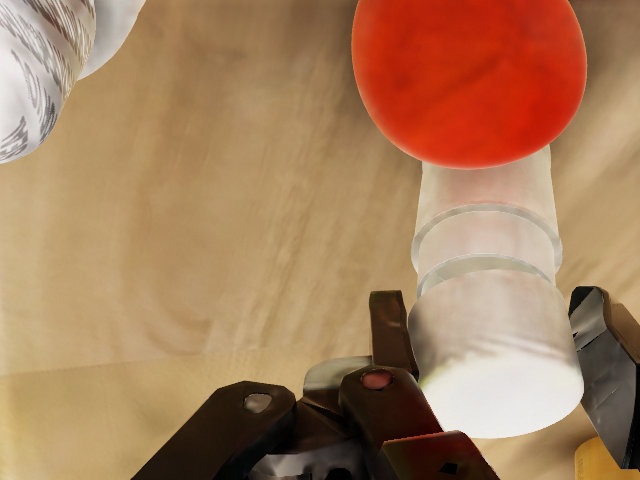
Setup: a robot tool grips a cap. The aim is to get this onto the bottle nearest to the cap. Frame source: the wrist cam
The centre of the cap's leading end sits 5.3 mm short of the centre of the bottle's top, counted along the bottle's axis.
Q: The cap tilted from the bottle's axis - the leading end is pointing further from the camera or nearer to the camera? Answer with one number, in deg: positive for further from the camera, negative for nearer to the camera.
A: -2

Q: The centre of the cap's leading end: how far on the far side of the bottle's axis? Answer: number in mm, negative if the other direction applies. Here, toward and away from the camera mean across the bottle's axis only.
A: -0.4

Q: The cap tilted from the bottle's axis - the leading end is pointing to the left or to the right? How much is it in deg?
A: 9° left
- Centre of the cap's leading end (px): x=485, y=318
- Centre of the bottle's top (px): x=484, y=299
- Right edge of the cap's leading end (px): x=566, y=311
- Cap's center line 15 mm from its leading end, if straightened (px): x=484, y=379
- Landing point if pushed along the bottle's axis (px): x=485, y=298
